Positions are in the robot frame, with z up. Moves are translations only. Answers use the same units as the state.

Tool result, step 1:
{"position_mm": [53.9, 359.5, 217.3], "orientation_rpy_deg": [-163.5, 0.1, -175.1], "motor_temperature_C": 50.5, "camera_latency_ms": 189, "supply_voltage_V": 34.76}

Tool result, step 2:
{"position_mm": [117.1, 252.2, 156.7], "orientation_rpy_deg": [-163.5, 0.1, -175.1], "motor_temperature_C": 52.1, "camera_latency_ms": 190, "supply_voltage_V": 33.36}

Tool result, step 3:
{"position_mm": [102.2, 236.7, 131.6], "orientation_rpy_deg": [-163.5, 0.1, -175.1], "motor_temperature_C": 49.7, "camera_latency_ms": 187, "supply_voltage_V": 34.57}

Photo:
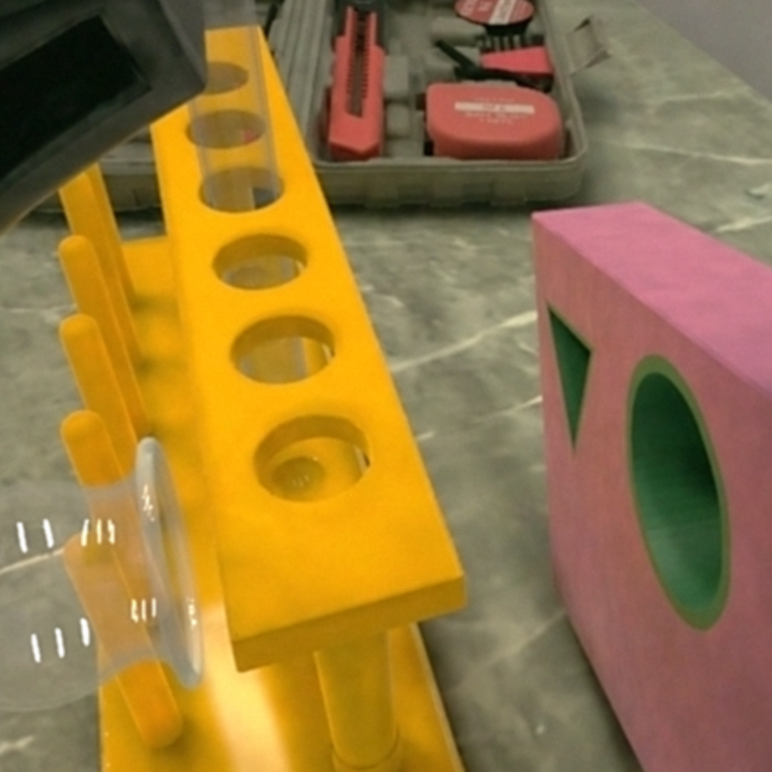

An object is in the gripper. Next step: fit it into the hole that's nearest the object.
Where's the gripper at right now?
[102.2, 236.7, 131.6]
